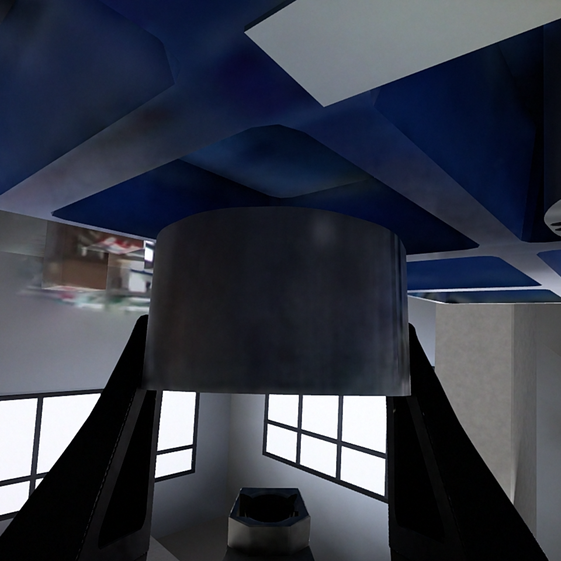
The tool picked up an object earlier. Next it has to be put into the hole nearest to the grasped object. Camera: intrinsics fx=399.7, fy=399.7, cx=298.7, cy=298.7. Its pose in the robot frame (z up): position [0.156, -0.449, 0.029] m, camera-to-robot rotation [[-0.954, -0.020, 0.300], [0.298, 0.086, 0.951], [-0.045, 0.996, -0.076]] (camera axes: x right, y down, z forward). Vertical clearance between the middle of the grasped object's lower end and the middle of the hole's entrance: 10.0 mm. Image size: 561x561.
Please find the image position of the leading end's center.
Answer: [282, 258]
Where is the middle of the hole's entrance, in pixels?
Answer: [279, 232]
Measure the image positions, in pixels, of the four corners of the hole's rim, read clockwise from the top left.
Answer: [42, 215], [279, 114], [485, 248], [279, 266]
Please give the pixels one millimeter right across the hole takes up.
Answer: 3.0
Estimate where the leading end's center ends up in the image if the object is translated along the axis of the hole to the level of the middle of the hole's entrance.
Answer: [284, 226]
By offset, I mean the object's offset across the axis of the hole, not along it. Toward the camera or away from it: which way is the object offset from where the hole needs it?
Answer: Toward
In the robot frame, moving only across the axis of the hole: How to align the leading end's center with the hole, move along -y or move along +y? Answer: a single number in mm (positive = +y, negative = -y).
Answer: 7.0
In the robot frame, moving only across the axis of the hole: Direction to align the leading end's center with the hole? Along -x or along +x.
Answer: +x
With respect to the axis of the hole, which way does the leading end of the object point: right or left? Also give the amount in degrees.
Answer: Left, 1°
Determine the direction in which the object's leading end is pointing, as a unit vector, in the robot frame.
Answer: [0.06, 0.12, -0.99]
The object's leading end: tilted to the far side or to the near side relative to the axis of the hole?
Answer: Far side
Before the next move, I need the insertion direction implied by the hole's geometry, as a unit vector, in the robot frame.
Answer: [0.00, 0.00, -1.00]
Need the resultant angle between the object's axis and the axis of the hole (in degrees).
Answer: 8°
